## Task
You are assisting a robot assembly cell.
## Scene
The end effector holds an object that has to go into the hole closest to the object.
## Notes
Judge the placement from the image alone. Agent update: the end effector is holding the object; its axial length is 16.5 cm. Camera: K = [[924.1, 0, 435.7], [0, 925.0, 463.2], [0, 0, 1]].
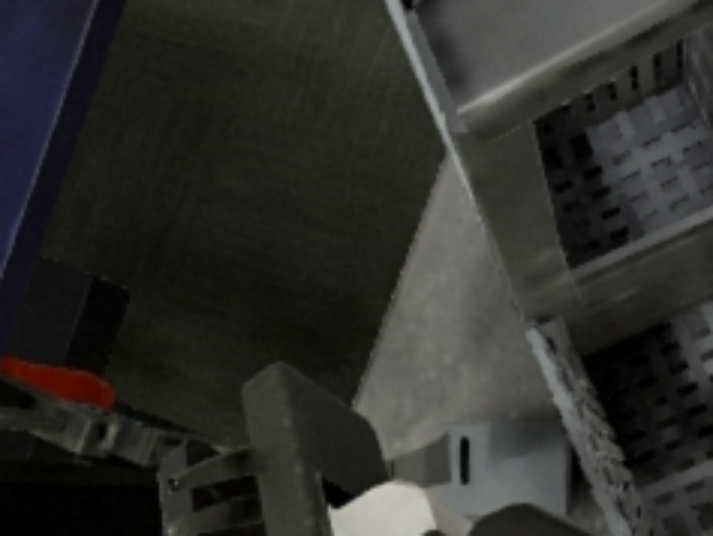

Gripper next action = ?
Swing the object's tail end 5.9° toward the top of the picture, pivoting on its leading end. Then guide it straight in.
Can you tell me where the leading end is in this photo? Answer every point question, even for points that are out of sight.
(447, 457)
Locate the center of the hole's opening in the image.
(464, 460)
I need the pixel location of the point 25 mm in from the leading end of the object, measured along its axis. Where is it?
(431, 462)
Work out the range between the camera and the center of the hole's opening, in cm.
28.8 cm
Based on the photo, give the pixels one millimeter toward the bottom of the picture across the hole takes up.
3.2
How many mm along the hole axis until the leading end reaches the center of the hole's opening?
Unclear when looking along the axis: probably 23 to 53 mm. A side view would help.
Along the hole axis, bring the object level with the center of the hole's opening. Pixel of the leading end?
(465, 462)
